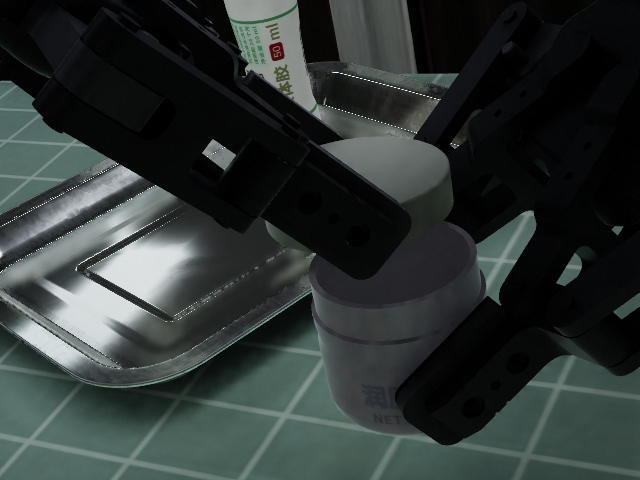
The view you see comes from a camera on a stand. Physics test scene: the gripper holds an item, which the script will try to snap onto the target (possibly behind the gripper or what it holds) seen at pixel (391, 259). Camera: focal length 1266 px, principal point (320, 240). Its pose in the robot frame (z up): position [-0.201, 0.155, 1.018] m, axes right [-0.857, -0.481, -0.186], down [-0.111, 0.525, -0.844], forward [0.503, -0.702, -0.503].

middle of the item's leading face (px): (359, 210)
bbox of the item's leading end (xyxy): [266, 171, 453, 254]
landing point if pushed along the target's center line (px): (361, 223)
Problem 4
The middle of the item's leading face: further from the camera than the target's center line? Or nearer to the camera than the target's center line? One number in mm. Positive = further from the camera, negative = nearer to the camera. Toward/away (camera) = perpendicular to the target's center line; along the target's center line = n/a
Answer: 21.9
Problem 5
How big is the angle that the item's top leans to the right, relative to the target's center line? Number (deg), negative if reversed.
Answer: 2.6
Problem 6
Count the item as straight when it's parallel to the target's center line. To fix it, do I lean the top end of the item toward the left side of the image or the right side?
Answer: Left side
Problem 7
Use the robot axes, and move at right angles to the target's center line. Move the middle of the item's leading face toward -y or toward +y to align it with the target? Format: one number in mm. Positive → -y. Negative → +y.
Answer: -15.1
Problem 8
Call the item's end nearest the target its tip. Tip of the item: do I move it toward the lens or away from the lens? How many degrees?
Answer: Away from the lens, 4.5°
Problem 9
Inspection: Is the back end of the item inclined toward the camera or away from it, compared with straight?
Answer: The back end is inclined 4.5° away from the camera.
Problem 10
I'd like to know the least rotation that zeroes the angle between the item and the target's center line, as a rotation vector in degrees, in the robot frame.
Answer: [-5, 0, 0]
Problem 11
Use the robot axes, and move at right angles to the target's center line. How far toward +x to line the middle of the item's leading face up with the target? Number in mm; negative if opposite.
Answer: -17.0
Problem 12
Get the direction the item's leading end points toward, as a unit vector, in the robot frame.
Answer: [0.00, 0.09, -1.00]
